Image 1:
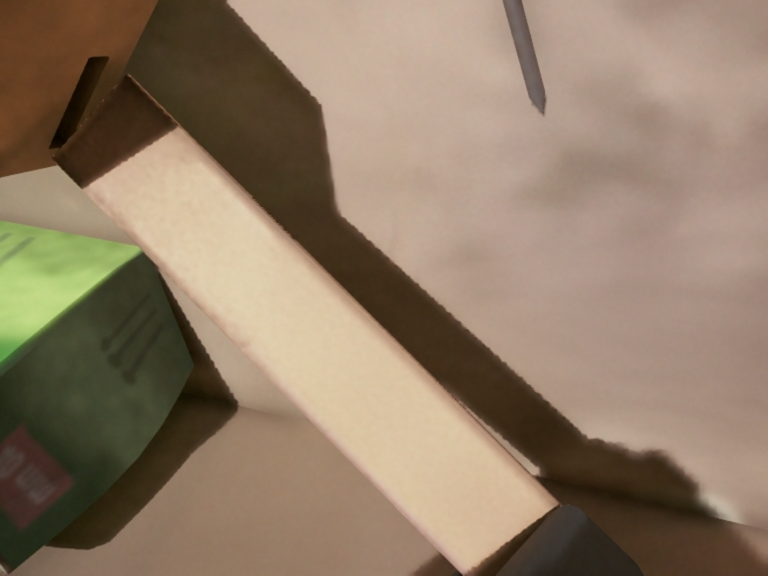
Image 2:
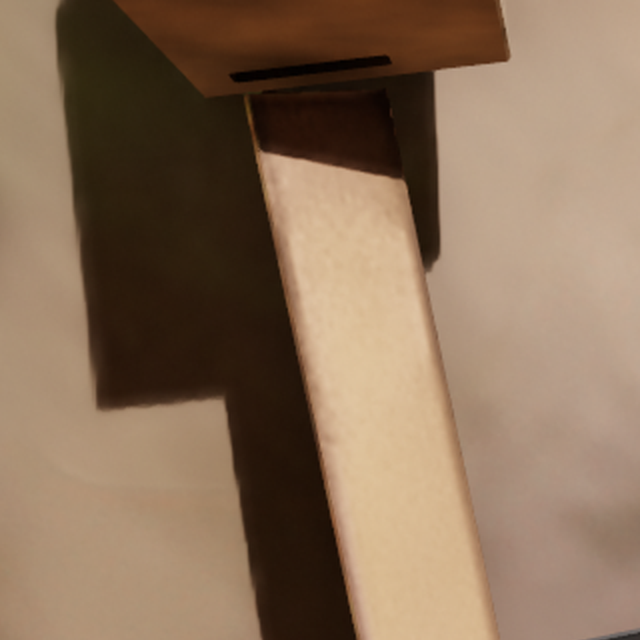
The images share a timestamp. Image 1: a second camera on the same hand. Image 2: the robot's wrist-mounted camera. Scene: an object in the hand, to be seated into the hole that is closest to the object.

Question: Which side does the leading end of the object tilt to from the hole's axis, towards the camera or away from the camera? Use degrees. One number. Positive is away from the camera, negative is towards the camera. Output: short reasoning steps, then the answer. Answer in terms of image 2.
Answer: If it were straight, the object would be seen about 72° from end-on
It's seen about 71° from end-on
Its back end leans 72 - 71 = 1° towards the camera, so its leading end points away from the camera
Answer: 1
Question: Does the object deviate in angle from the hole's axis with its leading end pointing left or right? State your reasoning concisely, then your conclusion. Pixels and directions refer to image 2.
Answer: Leading end at (316, 93)
50 mm back along its center line: (397, 480)
If it were straight, that would be at (363, 485)
The difference has a component of 33.9 px right
At about 7.91 px/mm, that's 33.9 / 7.91 = 4.3 mm
Its back end leans asin(4.3 / 50) = 5° that way, so its leading end points left
Answer: Left
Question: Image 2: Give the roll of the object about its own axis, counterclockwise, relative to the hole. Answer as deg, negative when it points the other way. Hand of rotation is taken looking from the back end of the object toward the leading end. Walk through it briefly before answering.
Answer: Across its leading end, its midline runs from (245, 95) to (384, 91)
Matched to the hole, that would run from (245, 108) to (388, 78)
So it's rolled about 29° clockwise
Answer: -29
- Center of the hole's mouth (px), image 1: (77, 104)
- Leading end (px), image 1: (91, 117)
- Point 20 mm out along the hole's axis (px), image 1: (159, 198)
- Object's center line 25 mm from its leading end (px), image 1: (199, 225)
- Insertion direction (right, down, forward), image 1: [-0.66, -0.75, -0.01]
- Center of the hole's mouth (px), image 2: (310, 69)
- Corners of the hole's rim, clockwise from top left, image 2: (227, 73), (388, 54), (392, 64), (235, 83)
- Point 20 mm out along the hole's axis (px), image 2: (329, 227)
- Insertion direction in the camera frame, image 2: [-0.11, -0.99, -0.03]
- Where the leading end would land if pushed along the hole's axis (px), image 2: (313, 68)
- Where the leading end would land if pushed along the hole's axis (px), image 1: (78, 103)
